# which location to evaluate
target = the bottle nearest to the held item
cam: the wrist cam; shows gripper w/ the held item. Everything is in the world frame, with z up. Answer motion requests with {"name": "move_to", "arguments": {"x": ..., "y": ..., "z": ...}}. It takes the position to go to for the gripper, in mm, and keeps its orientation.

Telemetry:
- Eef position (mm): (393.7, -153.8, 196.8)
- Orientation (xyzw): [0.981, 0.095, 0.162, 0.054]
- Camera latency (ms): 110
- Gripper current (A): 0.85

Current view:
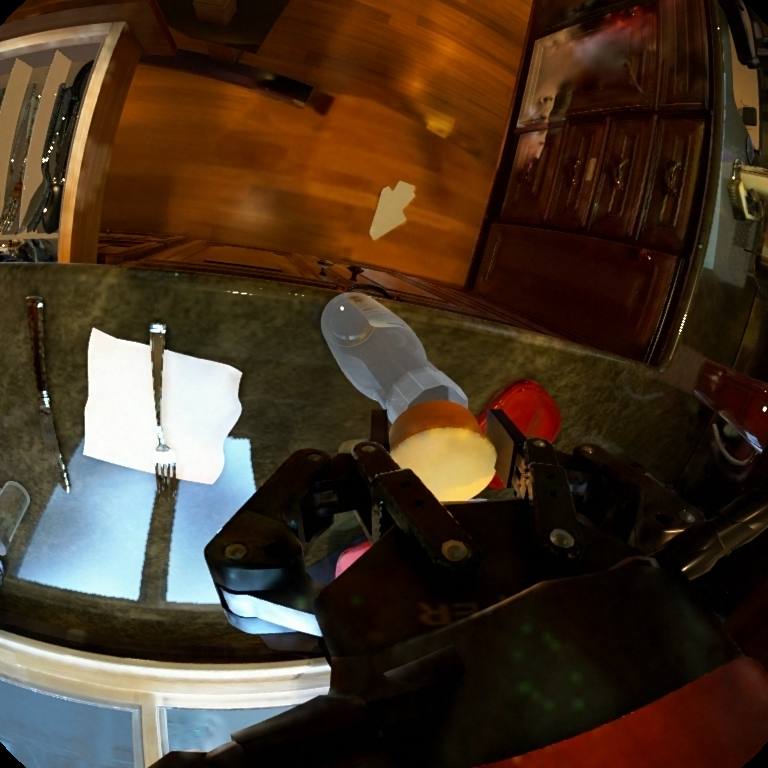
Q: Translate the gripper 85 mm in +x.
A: {"name": "move_to", "arguments": {"x": 478.7, "y": -153.8, "z": 196.8}}

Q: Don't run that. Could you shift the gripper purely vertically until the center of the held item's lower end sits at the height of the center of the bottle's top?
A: {"name": "move_to", "arguments": {"x": 393.7, "y": -153.8, "z": 182.6}}

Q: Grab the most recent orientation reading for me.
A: [0.981, 0.095, 0.162, 0.054]
